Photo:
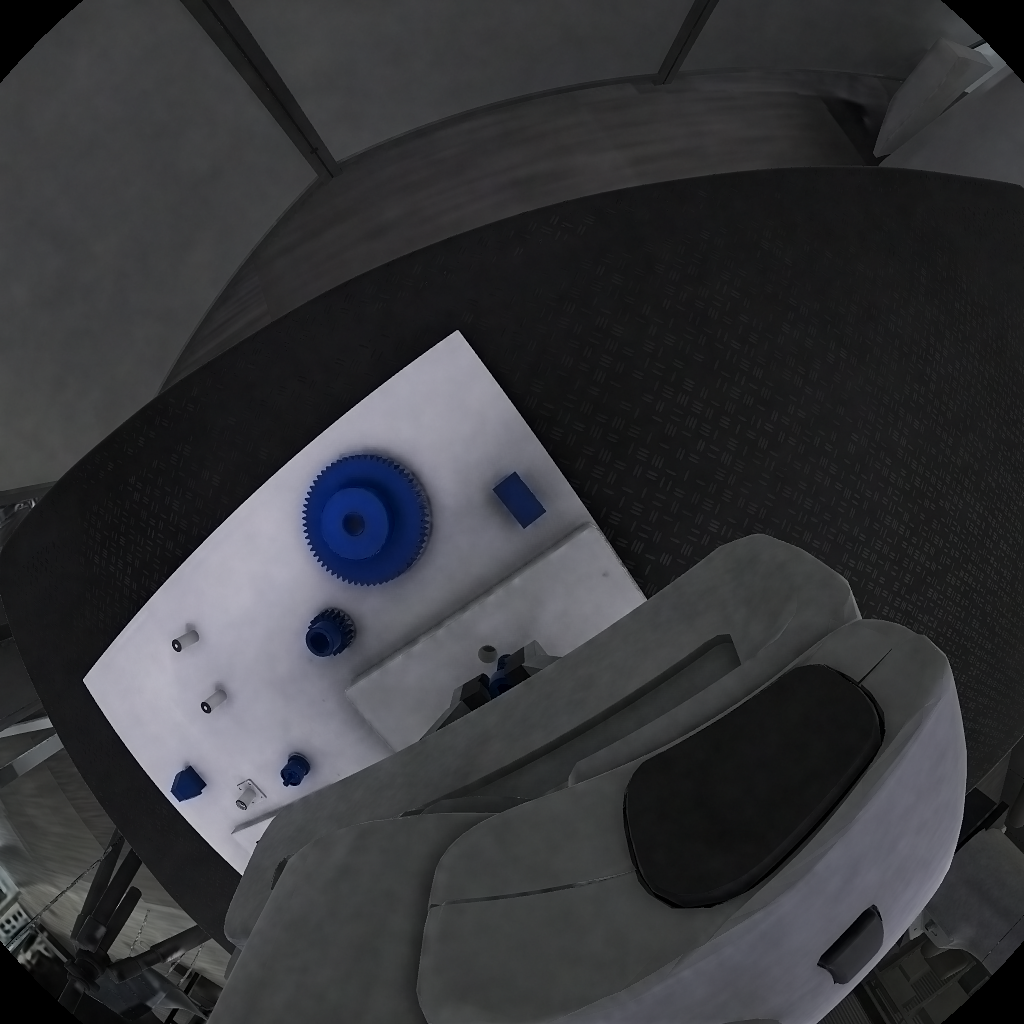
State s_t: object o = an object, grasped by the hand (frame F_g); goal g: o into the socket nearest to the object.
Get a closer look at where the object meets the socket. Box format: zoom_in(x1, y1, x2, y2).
zoom_in(450, 610, 550, 710)
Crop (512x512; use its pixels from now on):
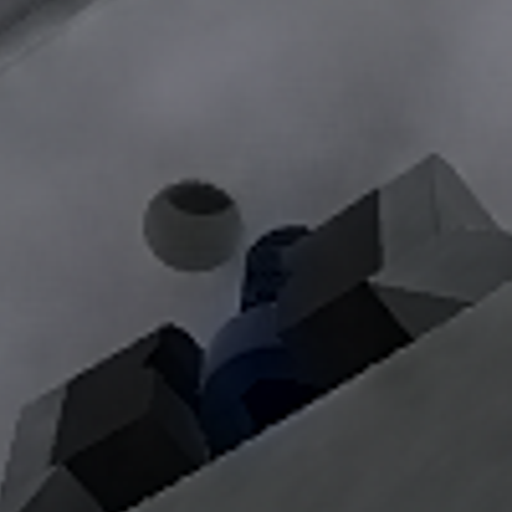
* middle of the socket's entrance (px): (193, 227)
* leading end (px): (292, 266)
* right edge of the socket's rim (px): (242, 232)
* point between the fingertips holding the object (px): (286, 338)
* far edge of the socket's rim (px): (188, 271)
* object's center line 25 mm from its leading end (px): (281, 400)
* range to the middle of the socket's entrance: 22.0 cm
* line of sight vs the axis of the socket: 23°
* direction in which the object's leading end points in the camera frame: [0.02, -0.11, 0.99]
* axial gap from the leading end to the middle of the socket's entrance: 0.0108 m
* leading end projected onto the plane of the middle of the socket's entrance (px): (295, 218)
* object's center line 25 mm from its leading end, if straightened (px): (285, 394)
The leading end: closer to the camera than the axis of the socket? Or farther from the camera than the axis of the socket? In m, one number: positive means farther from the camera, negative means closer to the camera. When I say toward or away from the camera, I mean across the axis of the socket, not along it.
-0.0020
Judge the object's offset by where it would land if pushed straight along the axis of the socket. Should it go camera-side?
No.
